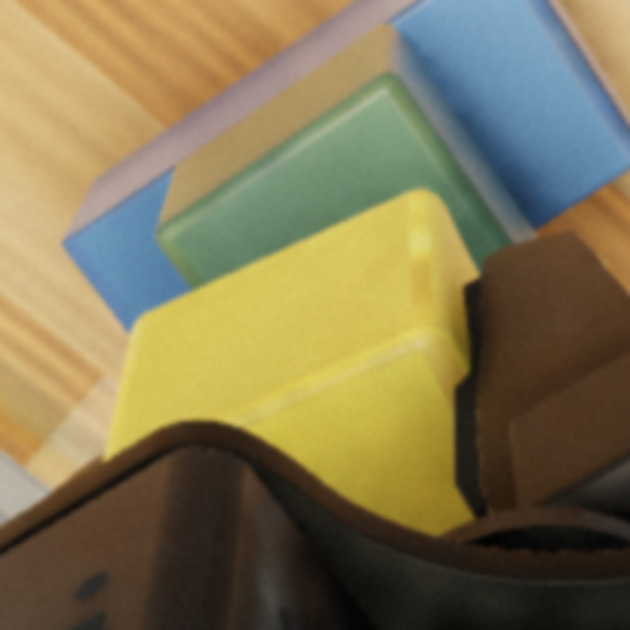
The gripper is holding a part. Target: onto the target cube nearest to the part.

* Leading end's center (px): (355,390)
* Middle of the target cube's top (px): (357,278)
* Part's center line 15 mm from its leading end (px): (353,472)
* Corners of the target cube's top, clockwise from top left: (147,237), (391,69), (564,319), (326,474)
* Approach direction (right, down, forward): [-0.02, -0.38, 0.93]
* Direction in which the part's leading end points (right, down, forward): [-0.02, -0.50, 0.87]
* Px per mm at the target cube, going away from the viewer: 9.7
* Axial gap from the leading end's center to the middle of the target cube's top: 27.3 mm
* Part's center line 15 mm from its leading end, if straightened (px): (354,450)
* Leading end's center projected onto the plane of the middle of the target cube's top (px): (356,301)
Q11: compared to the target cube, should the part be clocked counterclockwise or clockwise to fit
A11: counterclockwise
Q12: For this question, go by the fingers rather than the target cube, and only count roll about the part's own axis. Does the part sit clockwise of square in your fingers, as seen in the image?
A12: Yes
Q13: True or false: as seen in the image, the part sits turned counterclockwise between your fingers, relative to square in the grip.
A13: False
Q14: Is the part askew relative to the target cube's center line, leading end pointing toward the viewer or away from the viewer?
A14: Toward
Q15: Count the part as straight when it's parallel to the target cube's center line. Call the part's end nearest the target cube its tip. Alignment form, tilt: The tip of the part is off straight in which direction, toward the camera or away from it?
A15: The tip is off straight by 8° toward the camera.
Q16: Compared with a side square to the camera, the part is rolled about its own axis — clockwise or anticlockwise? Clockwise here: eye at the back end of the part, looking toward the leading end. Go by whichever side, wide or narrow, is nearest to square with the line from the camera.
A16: Anticlockwise
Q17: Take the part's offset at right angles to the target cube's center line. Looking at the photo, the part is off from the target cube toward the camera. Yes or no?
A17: No
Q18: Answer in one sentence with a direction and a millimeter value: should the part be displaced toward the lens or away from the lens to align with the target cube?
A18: It should be displaced 2.3 mm toward the lens.
